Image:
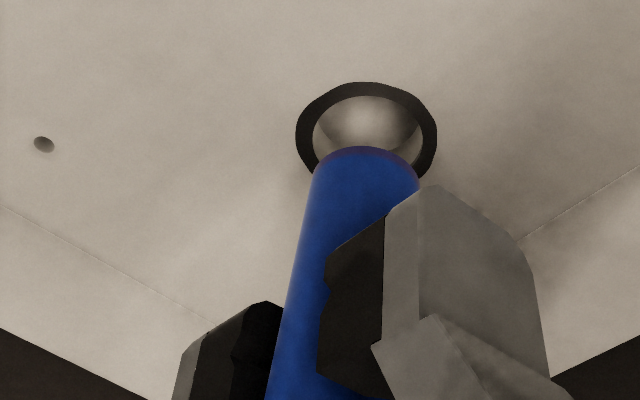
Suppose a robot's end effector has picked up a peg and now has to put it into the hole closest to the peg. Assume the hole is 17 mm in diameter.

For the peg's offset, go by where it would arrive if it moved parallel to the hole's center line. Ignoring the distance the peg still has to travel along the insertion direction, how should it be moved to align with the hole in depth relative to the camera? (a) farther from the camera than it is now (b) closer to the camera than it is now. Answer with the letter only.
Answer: b
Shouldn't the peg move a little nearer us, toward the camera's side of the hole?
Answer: Yes
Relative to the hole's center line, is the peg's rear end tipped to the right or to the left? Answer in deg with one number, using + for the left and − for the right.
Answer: 4
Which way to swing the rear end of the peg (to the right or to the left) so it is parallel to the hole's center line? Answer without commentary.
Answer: right
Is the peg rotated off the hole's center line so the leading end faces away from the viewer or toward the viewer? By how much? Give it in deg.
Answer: toward, 3°
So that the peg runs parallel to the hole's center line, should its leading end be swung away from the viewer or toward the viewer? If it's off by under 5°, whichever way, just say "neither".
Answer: neither
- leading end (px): [365, 185]
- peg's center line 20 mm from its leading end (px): [350, 291]
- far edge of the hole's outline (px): [365, 184]
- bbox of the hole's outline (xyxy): [312, 95, 422, 184]
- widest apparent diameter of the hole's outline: 110 px
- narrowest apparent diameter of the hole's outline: 88 px
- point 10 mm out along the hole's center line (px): [365, 183]
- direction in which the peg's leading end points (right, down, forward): [0.14, -0.69, 0.71]
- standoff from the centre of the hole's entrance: 8.6 mm
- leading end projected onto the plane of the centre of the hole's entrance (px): [367, 150]
